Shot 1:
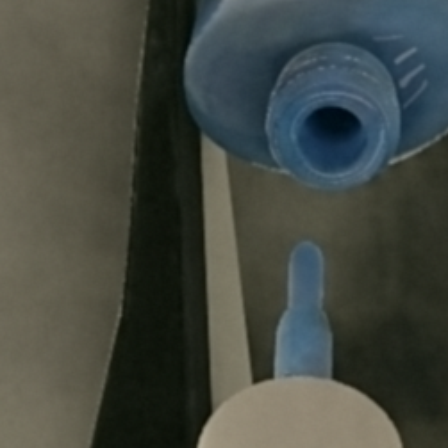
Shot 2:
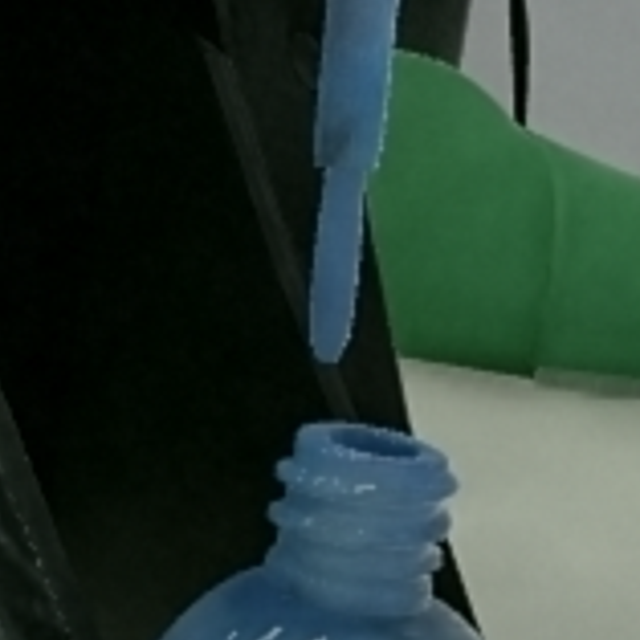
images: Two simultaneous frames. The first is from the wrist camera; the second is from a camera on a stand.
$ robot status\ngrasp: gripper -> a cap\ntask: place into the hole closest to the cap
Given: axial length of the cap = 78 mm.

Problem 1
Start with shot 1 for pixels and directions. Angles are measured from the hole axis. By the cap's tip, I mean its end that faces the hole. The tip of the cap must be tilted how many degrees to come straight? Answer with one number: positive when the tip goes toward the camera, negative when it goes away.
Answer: -5.8°
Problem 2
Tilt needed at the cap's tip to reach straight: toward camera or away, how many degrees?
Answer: Away, 5.8°
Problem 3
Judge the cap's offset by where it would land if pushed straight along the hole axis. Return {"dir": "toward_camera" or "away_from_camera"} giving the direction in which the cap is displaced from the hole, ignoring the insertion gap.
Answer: {"dir": "away_from_camera"}
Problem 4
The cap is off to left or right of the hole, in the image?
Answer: Left
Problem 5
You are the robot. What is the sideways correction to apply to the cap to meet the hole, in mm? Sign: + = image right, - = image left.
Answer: +2 mm
